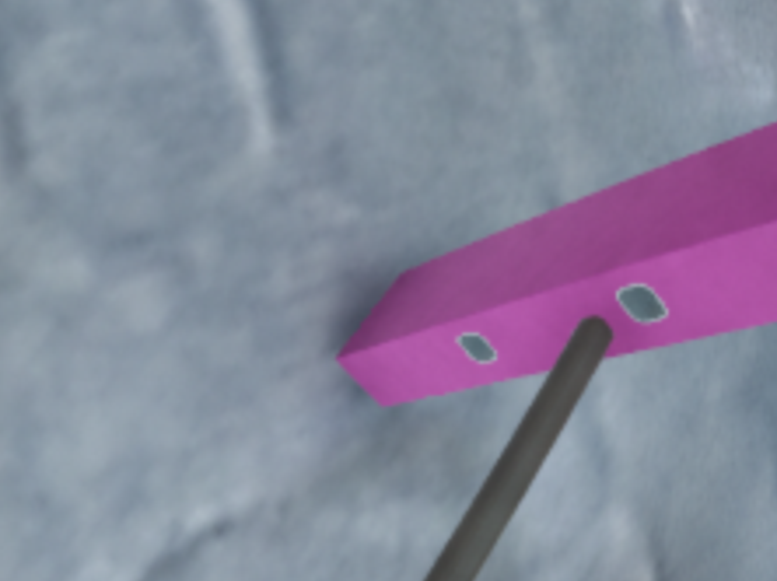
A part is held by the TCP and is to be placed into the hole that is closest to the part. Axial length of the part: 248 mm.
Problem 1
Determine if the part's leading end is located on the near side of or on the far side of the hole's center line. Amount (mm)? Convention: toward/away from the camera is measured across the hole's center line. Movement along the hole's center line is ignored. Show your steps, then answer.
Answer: Leading end at (598, 326), hole at (641, 303)
Gap along the axis ≈ 7.2 mm
Pushed straight in, it lands at (614, 297)
Its miss has a component of 8.0 px to the far side
Scale that way ≈ 3.7 px/mm
Offset = 8.0 / 3.7 = 2.2 mm
Final answer: 2.2 mm to the far side
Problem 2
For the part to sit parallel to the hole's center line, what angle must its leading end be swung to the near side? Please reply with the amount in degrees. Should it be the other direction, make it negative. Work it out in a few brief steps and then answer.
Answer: Leading end at (598, 326)
50 mm back along its center line: (454, 571)
If it were straight, that would be at (452, 569)
The difference has a component of 0.9 px to the far side
At about 2.39 px/mm, that's 0.9 / 2.39 = 0.4 mm
Its rear end leans asin(0.4 / 50) = 0° that way
Final answer: 0
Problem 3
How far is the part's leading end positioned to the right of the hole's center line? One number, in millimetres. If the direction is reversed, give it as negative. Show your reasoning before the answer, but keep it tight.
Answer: Leading end at (598, 326), hole at (641, 303)
Gap along the axis ≈ 7.2 mm
Pushed straight in, it lands at (614, 297)
Its miss has a component of 26.4 px left
Scale that way ≈ 5.83 px/mm
Offset = 26.4 / 5.83 = 4.5 mm
Final answer: -4.5
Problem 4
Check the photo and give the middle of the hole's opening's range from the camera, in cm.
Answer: 16.0 cm
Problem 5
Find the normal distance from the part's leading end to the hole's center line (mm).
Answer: 5.0
